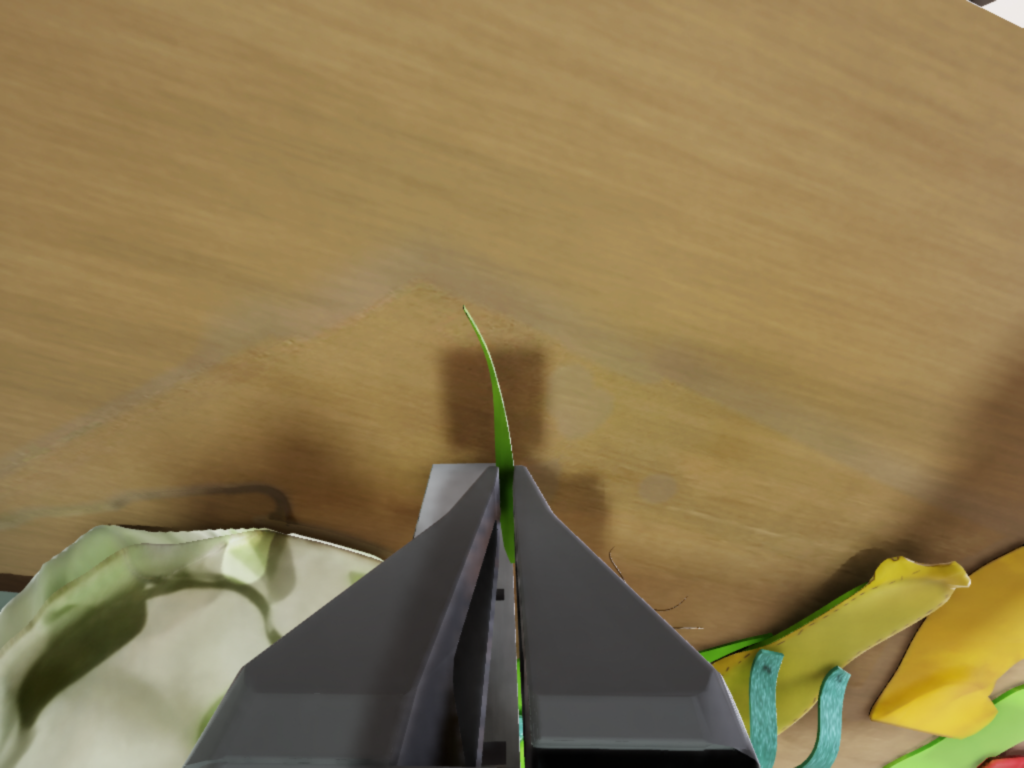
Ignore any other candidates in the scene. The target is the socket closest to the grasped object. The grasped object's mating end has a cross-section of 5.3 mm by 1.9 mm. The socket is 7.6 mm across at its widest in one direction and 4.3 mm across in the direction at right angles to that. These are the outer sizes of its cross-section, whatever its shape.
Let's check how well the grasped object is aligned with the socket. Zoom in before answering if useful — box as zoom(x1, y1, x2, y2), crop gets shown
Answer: zoom(420, 470, 570, 620)
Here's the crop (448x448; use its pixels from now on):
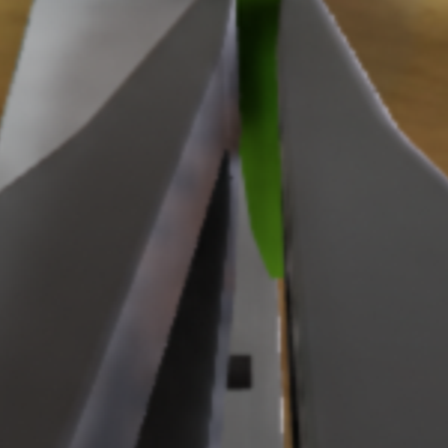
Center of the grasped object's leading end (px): (280, 271)
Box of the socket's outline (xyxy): [180, 354, 252, 391]
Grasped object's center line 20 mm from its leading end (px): (263, 124)
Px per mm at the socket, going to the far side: 8.3
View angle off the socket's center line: 38 degrees
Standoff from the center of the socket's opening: 12.4 mm
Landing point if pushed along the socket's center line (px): (280, 354)
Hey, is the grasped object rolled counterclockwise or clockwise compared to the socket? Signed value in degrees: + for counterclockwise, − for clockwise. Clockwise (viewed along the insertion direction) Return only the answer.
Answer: -1
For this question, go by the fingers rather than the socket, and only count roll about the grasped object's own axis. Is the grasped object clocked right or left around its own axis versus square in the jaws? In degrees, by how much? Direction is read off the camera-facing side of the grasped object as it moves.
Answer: 2 degrees right
